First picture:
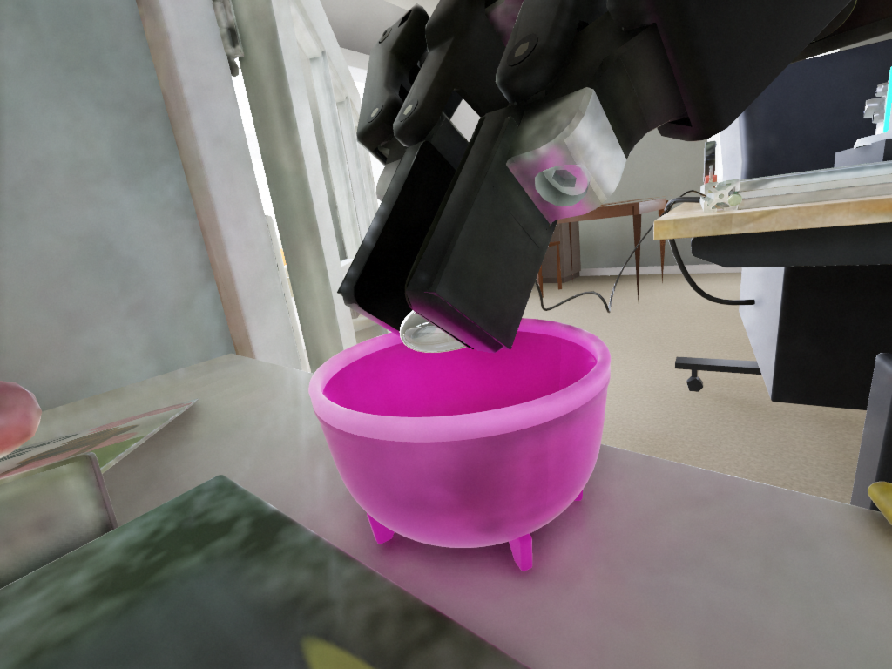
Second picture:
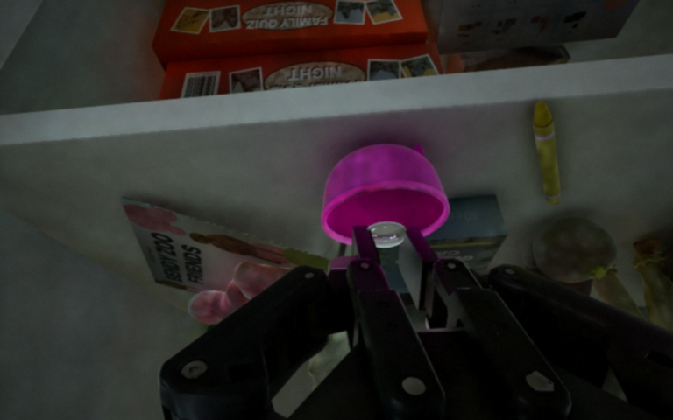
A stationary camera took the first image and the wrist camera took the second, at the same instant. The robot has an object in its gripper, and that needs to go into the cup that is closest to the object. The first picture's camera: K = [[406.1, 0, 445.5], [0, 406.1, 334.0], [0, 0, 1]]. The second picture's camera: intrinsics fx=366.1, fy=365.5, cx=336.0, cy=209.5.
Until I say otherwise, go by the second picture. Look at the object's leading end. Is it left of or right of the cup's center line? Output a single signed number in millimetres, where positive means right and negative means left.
-0.5
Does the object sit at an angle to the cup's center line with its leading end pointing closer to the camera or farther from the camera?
closer
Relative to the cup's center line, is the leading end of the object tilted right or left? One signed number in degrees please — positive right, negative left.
1
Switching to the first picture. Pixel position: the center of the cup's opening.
(456, 354)
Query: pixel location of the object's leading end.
(450, 339)
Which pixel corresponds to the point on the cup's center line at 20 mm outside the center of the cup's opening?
(443, 255)
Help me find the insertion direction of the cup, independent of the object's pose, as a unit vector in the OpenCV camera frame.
[0.13, 0.96, 0.26]
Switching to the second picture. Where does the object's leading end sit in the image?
(384, 228)
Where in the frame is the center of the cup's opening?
(384, 221)
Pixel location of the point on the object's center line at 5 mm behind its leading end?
(385, 238)
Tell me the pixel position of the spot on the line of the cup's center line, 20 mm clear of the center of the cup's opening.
(389, 261)
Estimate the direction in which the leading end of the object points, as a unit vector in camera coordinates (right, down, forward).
[-0.02, -0.90, 0.44]
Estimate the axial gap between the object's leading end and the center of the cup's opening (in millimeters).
3.3 mm
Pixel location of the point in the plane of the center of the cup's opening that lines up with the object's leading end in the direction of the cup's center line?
(384, 221)
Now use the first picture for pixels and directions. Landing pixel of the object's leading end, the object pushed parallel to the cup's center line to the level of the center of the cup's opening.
(452, 354)
